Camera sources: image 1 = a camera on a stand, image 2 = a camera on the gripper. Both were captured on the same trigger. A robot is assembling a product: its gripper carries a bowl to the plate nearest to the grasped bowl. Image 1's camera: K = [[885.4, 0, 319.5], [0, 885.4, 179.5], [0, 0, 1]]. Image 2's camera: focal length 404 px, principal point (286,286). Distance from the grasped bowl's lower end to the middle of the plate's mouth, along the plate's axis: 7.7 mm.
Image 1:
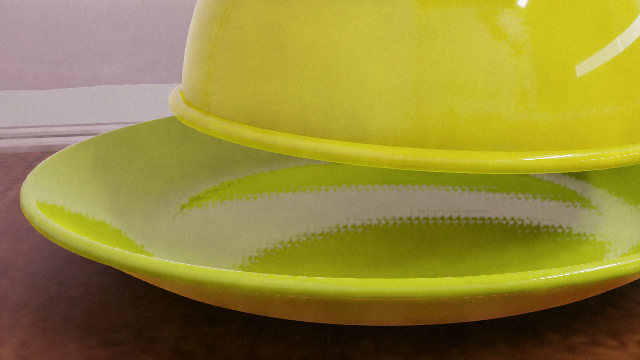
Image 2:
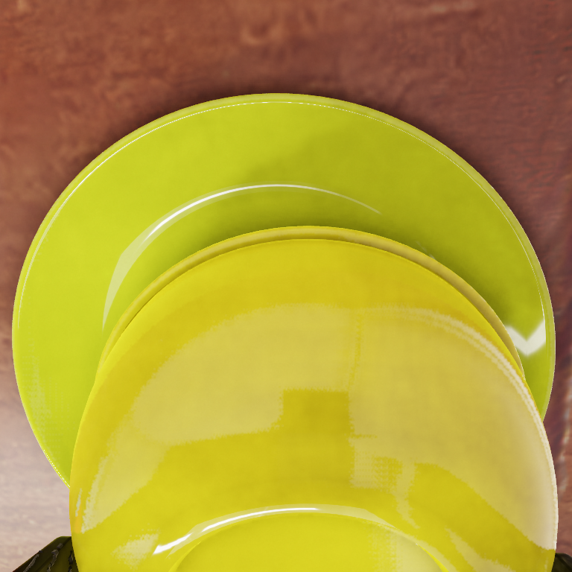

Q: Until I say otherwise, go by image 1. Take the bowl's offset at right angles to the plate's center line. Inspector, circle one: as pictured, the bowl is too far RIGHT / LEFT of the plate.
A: Right
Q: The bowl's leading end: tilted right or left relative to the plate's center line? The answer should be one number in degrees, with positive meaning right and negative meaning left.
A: -4
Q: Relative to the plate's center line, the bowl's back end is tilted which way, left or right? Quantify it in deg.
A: 4 deg right
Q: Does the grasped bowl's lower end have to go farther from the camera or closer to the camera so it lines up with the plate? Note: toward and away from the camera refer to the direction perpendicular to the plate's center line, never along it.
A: closer
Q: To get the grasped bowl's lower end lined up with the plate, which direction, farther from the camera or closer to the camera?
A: closer
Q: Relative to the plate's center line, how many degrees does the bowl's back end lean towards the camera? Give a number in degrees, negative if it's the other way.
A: -1
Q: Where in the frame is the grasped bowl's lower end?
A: (422,112)
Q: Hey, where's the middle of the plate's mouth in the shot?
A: (382,154)
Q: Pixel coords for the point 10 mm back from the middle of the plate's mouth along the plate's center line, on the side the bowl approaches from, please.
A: (382,110)
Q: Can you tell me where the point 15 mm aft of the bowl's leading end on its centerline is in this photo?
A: (427,47)
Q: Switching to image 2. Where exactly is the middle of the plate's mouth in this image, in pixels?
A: (276,386)
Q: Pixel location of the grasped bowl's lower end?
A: (305,433)
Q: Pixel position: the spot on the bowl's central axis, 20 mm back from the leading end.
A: (306,492)
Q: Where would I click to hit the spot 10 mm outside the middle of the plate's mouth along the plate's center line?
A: (274,406)
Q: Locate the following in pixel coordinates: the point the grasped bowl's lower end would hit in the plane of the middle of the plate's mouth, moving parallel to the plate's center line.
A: (305,416)
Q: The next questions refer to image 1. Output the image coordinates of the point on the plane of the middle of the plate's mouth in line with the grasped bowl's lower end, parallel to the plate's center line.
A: (422,144)
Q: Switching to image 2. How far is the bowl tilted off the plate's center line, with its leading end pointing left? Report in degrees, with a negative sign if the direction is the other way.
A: 1
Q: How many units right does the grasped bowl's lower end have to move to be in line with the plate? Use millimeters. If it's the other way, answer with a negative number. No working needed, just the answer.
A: -9.0
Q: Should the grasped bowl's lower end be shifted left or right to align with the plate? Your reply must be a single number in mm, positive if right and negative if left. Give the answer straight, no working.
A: -9.0
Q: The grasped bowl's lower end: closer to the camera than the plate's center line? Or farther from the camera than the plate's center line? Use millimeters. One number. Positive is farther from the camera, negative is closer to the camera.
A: 9.2
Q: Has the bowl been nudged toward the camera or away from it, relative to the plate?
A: Away from it
